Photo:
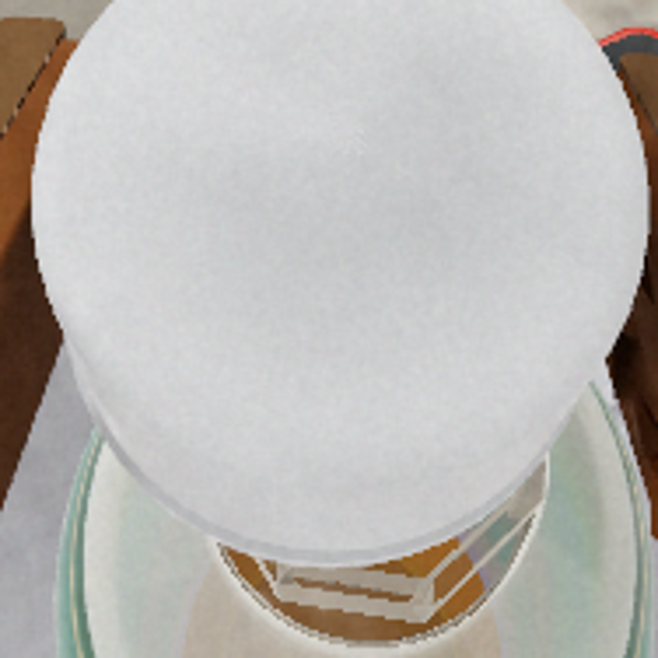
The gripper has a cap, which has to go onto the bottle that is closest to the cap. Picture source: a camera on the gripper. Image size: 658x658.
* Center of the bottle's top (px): (375, 391)
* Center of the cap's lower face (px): (333, 262)
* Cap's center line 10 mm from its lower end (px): (341, 189)
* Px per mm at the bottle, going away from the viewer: 15.5
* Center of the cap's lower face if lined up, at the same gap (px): (386, 307)
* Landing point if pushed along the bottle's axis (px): (331, 352)

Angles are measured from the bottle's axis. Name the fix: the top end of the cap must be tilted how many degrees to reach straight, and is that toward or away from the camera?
2 degrees away from the camera

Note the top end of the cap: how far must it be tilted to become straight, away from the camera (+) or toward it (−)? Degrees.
2°

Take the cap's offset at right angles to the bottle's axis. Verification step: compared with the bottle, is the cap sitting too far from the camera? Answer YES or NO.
YES

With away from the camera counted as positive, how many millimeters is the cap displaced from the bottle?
2.4 mm
